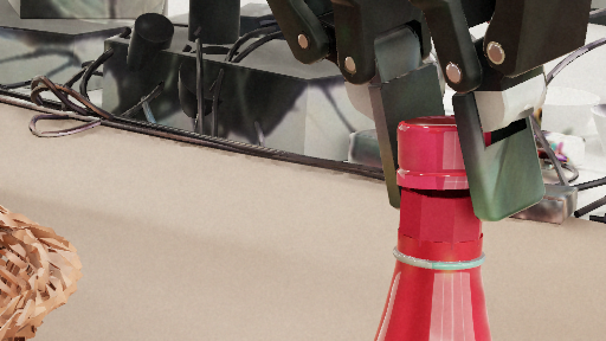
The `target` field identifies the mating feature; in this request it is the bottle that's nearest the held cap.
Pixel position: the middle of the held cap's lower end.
x=449, y=182

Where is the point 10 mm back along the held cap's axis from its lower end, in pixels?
x=448, y=146

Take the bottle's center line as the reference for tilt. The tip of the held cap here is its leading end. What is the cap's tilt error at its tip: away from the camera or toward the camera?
The tip is off by 5° toward the camera.

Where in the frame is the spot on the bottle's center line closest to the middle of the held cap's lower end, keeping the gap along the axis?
x=443, y=182

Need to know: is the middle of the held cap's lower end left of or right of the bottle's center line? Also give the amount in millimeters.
1.5 mm right

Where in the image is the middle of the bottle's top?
x=443, y=189

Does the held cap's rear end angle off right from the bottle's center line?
No

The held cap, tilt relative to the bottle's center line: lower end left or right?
Right

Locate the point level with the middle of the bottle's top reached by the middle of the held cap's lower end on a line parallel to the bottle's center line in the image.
x=448, y=189

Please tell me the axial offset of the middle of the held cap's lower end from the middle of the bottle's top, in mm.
2.0

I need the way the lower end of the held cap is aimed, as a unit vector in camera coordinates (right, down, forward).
[0.03, 0.99, 0.13]
